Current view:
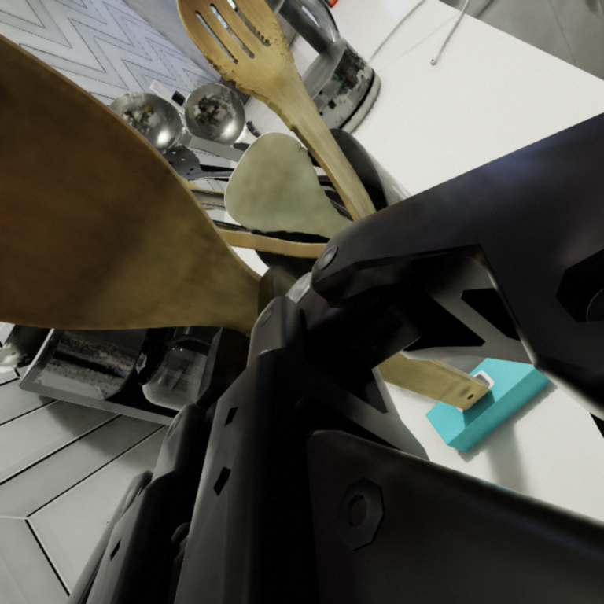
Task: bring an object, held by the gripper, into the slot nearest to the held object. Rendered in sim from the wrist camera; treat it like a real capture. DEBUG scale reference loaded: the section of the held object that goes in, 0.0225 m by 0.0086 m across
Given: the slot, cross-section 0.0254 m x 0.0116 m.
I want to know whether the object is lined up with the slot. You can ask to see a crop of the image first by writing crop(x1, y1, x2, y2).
crop(390, 330, 510, 450)
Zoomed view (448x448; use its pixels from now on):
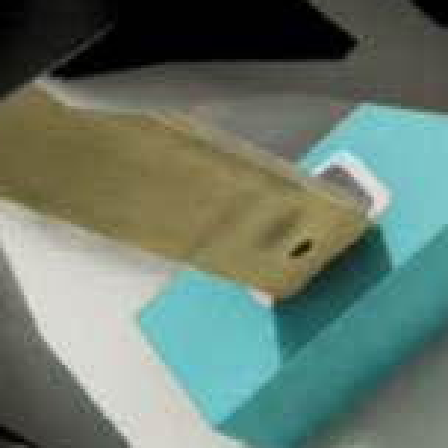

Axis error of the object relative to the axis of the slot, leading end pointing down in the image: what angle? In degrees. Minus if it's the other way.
-3

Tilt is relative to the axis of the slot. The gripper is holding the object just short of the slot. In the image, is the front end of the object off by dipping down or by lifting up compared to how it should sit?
up

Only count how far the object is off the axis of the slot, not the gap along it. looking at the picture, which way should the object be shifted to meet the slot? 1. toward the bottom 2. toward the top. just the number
2

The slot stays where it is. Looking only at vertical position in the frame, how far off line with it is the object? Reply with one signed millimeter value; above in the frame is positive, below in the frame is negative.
-1.8 mm

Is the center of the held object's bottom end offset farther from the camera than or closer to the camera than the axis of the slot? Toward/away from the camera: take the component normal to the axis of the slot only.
closer

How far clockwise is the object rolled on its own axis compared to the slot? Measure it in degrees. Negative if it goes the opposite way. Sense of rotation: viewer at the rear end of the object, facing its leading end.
0

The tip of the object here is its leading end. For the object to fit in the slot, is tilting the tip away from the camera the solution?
No

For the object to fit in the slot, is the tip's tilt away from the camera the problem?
Yes
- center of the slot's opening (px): [304, 226]
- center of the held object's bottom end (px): [317, 245]
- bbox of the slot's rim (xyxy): [243, 164, 371, 292]
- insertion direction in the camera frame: [0.73, 0.41, 0.54]
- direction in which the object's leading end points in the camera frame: [0.71, 0.34, 0.62]
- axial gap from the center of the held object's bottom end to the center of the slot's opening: 0.0013 m
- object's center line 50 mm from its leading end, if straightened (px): [171, 162]
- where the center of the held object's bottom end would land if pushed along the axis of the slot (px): [320, 247]
